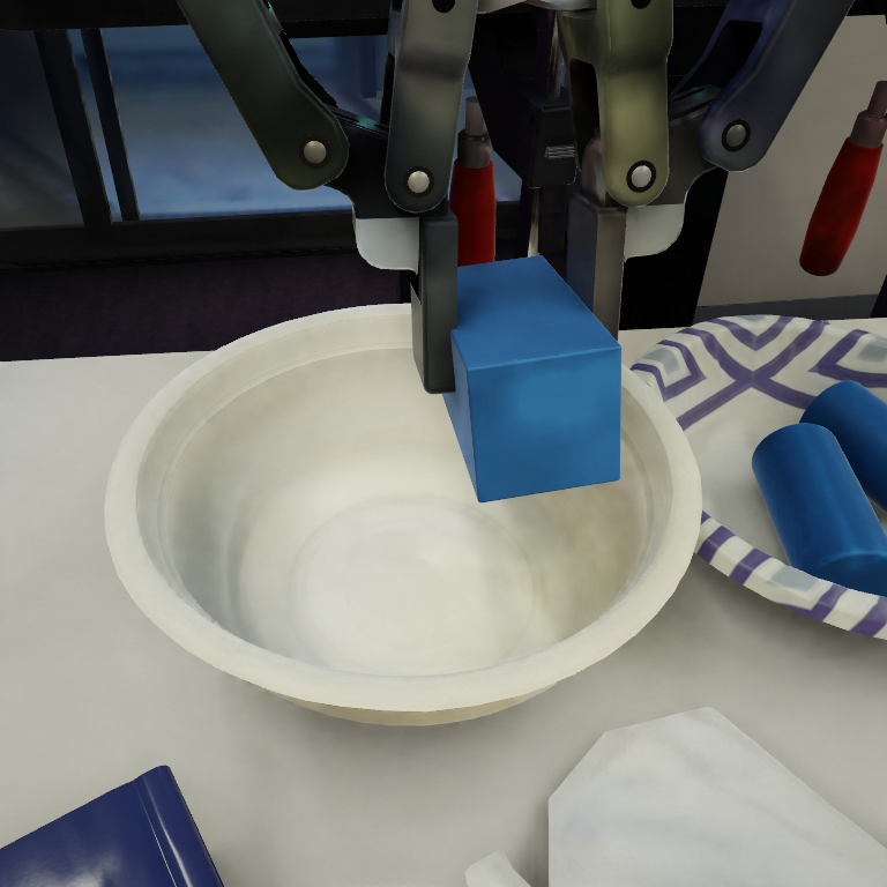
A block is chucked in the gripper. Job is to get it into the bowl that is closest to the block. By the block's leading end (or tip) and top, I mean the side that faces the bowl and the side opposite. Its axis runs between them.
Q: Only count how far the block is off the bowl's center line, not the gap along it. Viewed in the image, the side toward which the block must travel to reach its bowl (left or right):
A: Left
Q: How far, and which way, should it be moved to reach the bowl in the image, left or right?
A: 27.1 mm left
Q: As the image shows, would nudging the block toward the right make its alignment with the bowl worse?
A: Yes
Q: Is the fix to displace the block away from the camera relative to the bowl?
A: Yes
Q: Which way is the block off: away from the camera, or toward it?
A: toward
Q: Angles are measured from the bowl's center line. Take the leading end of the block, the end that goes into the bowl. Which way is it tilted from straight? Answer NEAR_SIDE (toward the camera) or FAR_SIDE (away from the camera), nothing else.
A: NEAR_SIDE
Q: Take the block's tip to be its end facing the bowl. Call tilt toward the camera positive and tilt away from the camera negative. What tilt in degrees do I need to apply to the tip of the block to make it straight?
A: -10°
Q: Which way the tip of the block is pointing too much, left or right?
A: It points too much to the right.
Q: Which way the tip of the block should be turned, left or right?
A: It should be turned to the left.
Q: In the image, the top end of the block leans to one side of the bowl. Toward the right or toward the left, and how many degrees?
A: Toward the left, 7°
